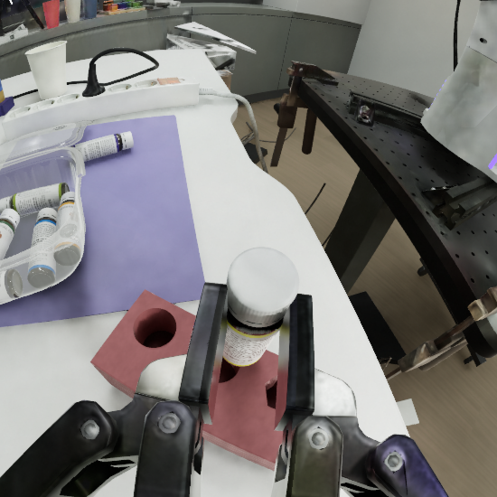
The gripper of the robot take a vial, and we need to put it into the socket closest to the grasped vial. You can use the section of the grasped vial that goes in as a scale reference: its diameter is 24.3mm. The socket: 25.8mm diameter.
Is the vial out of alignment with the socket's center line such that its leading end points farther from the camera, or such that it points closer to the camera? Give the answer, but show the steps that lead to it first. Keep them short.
Leading end at [241, 344]
50 mm back along its center line: [252, 312]
If it were straight, that would be at [254, 291]
The difference has a component of 19.8 px closer to the camera
At about 2.25 px/mm, that's 19.8 / 2.25 = 8.8 mm
Its top leans asin(8.8 / 50) = 10° that way, so its leading end points farther from the camera
Final answer: farther
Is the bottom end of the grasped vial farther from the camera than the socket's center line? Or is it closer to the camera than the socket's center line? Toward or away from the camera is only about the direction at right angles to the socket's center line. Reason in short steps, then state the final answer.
Leading end at [241, 344], socket at [217, 360]
Gap along the axis ≈ 12.6 mm
Pushed straight in, it lands at [238, 353]
Its miss has a component of 10.3 px farther from the camera
Scale that way ≈ 1.67 px/mm
Offset = 10.3 / 1.67 = 6.2 mm
Final answer: farther
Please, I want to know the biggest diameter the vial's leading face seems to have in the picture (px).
45 px
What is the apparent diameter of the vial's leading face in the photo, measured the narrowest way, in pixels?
43 px
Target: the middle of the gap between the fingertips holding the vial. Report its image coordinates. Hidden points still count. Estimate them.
[256, 306]
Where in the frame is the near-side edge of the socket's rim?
[213, 382]
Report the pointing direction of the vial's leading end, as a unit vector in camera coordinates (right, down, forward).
[-0.12, 0.44, 0.89]
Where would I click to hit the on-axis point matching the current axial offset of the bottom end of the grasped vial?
[218, 351]
